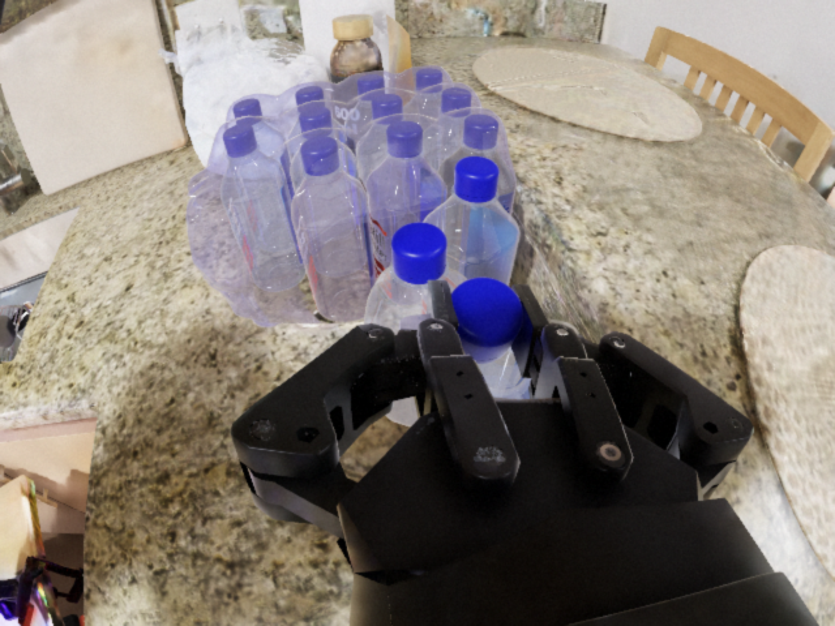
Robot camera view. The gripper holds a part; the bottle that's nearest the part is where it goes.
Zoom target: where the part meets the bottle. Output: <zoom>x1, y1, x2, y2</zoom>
<zoom>400, 250, 570, 420</zoom>
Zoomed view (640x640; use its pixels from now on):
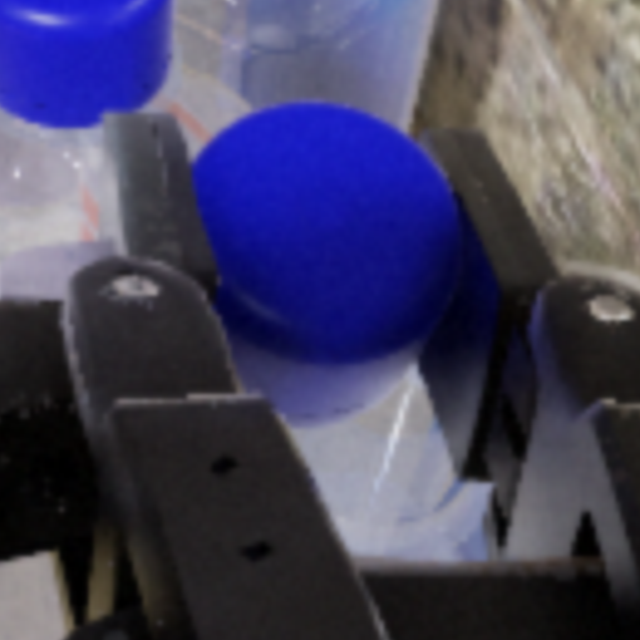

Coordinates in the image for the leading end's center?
(292, 303)

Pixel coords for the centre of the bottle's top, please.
(395, 360)

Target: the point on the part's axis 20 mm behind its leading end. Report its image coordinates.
(327, 215)

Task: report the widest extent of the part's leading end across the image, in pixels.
268 px

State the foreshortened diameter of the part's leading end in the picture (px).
238 px

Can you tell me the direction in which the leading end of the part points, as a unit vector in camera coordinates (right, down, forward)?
[-0.04, 0.46, 0.88]

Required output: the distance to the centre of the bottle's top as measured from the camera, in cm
17.4 cm

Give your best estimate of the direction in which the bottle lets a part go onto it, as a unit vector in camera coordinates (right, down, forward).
[0.01, 0.62, 0.78]

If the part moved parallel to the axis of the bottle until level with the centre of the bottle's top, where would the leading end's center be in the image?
(285, 336)

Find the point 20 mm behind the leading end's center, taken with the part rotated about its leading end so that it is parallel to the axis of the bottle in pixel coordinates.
(313, 183)

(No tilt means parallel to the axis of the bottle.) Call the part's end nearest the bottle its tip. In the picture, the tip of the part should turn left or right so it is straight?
right

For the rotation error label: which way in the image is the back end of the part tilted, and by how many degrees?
Right, 5.9°

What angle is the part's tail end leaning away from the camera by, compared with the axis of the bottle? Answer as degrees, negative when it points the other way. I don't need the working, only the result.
-9.5
